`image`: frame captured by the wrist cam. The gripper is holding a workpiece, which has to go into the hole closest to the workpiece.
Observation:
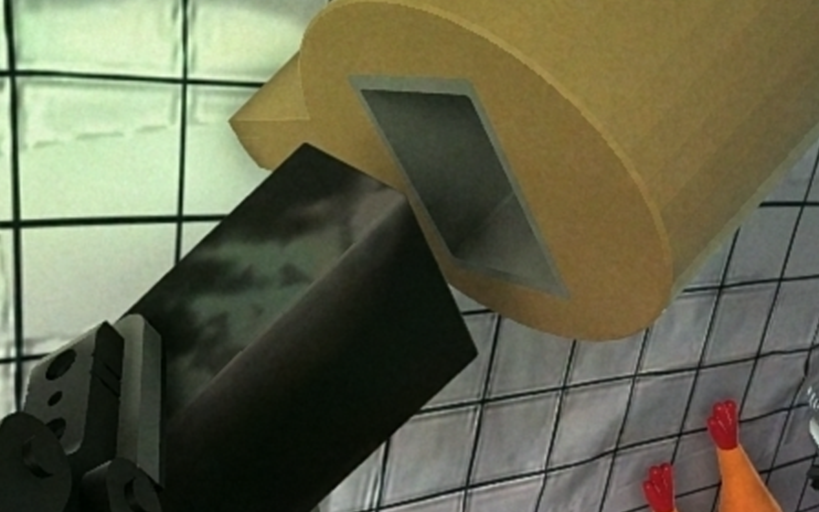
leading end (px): (397, 250)
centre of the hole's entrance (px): (459, 188)
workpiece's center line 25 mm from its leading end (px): (304, 337)
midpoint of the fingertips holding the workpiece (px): (193, 447)
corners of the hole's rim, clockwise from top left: (358, 88), (468, 95), (559, 288), (453, 256)
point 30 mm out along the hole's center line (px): (361, 291)
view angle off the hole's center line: 63°
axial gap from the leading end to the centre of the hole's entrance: 21 mm
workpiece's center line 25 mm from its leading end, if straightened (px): (310, 341)
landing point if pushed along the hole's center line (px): (469, 175)
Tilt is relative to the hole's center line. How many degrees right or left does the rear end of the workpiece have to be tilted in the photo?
3° right.
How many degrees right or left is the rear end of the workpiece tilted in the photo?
3° left.
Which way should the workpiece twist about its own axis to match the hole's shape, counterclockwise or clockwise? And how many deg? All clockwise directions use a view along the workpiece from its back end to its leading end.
10° counterclockwise
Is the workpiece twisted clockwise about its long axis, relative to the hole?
yes
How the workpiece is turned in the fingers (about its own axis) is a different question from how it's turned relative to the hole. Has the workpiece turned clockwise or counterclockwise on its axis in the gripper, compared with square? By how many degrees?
10° clockwise
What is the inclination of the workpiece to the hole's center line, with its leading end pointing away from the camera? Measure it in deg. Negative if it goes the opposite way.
-5
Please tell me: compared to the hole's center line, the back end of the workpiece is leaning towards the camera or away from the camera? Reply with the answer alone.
away
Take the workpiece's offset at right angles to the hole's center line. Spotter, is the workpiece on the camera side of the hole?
Yes
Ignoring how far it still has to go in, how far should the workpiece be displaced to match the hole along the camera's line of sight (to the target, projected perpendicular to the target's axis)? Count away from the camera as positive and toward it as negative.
+7 mm
